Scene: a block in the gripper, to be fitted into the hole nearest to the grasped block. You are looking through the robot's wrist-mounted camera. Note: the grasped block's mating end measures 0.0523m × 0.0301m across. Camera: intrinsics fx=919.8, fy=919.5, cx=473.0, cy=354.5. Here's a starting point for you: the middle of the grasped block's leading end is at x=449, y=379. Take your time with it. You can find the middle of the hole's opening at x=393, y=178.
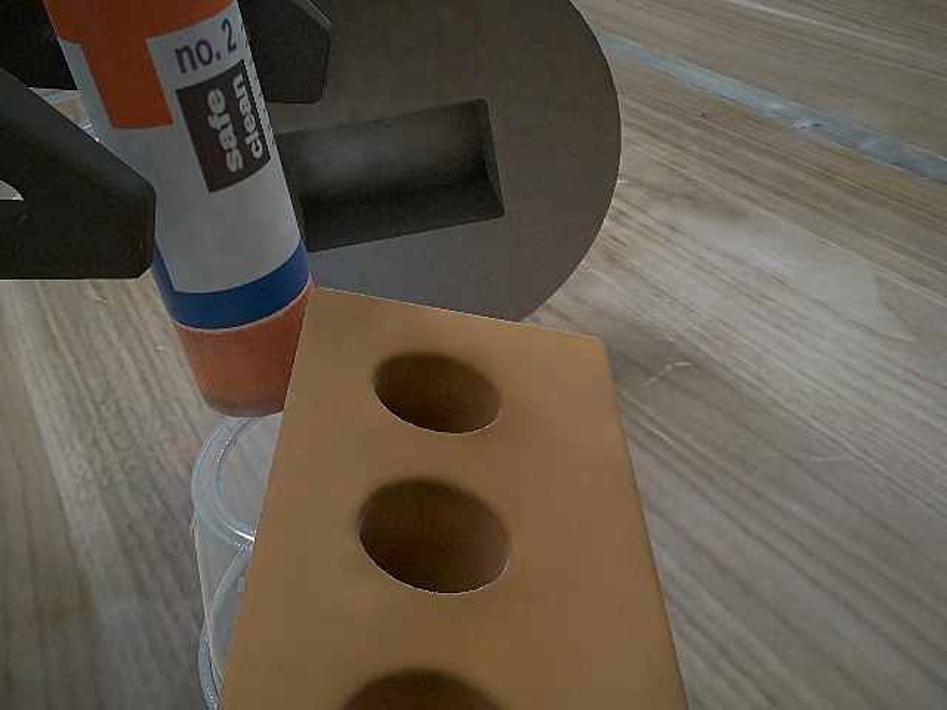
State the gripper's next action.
Swing the block's rear end 10 degrees right and 2 degrees farther from the camera, pivoting on its leading end. Twist it 19 degrees counterclockwise, as seen from its rear end. Shift the block 5 mm farther from the camera. Then push it straight in.

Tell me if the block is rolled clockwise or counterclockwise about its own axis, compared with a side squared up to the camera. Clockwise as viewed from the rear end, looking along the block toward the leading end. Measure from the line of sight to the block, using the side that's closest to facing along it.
Clockwise
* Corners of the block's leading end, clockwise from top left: x=312, y=282, x=615, y=337, x=566, y=463, x=292, y=419
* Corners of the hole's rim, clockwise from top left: x=269, y=135, x=493, y=96, x=504, y=217, x=299, y=254
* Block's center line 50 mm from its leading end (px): x=445, y=612
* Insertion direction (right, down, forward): [-0.19, -0.59, 0.79]
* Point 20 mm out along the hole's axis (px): x=403, y=214
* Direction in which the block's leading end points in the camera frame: [-0.01, -0.60, 0.80]
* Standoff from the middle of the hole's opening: 92 mm
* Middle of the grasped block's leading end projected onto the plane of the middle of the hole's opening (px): x=388, y=159
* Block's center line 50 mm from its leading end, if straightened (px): x=511, y=608
